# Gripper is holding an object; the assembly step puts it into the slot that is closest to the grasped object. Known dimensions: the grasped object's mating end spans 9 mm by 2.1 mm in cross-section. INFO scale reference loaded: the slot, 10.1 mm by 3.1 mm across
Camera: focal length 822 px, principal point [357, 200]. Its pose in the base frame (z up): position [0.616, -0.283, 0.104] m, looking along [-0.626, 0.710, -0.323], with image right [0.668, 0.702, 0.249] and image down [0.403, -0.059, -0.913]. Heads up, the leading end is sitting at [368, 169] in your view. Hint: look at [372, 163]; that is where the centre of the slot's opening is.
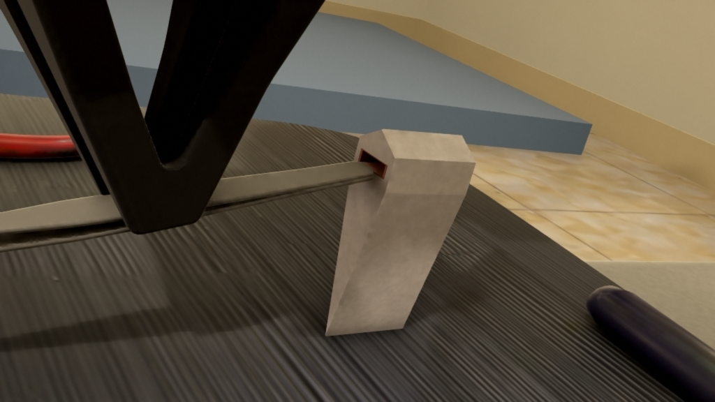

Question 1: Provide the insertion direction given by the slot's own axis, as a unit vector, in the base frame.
[0.18, 0.98, 0.00]

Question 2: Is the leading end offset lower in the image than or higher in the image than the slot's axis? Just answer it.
lower

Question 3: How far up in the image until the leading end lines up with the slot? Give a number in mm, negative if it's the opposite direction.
1.6
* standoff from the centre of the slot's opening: 0.6 mm
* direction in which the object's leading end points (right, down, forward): [0.81, -0.16, 0.57]

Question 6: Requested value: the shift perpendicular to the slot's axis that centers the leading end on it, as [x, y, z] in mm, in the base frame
[0.1, 0.0, 1.7]

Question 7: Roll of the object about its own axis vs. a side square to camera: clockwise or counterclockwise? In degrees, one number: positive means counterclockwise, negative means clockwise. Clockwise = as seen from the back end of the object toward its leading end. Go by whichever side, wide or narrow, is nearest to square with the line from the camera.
-29
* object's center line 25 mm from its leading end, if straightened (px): [279, 165]

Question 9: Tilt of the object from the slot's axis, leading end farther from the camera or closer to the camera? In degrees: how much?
0°
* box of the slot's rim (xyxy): [359, 150, 385, 177]

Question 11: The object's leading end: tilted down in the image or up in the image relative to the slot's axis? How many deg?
10° up

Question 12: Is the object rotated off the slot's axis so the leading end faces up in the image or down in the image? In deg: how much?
10° up
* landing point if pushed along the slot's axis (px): [370, 169]
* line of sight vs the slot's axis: 53°
